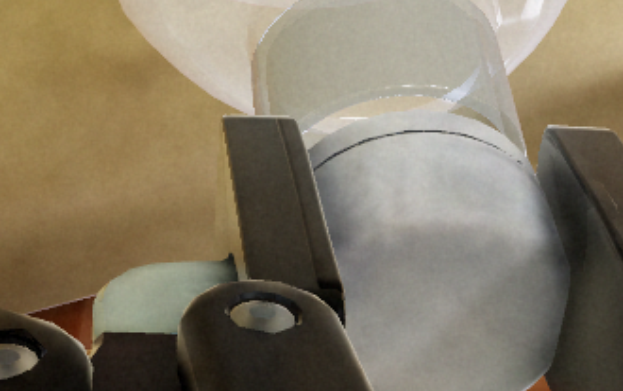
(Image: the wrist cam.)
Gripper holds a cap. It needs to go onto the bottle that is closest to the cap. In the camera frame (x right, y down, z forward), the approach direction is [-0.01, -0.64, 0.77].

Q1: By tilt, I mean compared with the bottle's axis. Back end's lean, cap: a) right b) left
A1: a

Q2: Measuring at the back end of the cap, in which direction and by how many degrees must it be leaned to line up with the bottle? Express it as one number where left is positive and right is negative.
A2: +2.8°

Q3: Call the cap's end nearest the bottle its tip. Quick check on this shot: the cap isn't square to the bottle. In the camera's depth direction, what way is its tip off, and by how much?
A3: Away from the camera, 10.5°

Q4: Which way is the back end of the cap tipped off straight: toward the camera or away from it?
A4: The back end is tipped toward the camera.

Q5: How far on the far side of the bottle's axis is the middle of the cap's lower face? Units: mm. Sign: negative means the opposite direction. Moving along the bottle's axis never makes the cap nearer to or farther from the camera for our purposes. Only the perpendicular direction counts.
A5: 1
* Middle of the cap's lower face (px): [404, 219]
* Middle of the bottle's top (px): [395, 179]
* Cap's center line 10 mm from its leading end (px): [422, 287]
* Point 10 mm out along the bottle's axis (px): [409, 258]
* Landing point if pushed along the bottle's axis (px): [398, 185]
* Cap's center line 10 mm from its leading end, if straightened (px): [419, 301]
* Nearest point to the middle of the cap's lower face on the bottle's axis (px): [401, 212]
